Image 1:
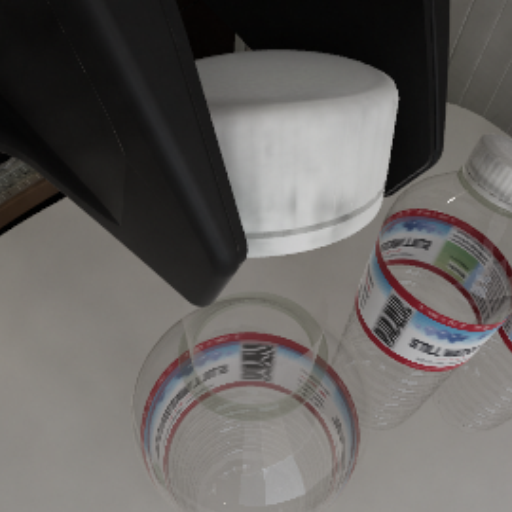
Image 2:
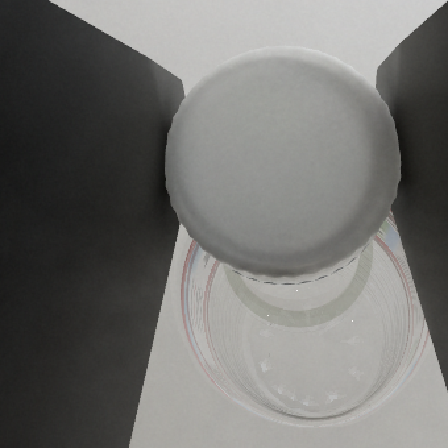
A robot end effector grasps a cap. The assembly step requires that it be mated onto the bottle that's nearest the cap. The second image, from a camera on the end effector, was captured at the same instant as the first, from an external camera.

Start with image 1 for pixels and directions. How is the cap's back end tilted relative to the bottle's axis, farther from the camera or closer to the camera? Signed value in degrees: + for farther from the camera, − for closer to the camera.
+6
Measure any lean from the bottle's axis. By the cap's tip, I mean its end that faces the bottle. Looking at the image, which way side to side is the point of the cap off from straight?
Right
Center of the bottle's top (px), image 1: (253, 348)
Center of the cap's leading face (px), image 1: (263, 184)
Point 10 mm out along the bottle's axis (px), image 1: (254, 318)
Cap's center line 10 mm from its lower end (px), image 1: (259, 111)
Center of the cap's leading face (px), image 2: (284, 178)
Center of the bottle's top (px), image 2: (295, 246)
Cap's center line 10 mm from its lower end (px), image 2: (281, 161)
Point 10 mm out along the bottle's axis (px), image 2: (293, 232)
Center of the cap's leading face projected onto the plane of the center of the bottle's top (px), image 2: (294, 246)
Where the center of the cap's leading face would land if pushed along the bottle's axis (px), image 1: (254, 347)
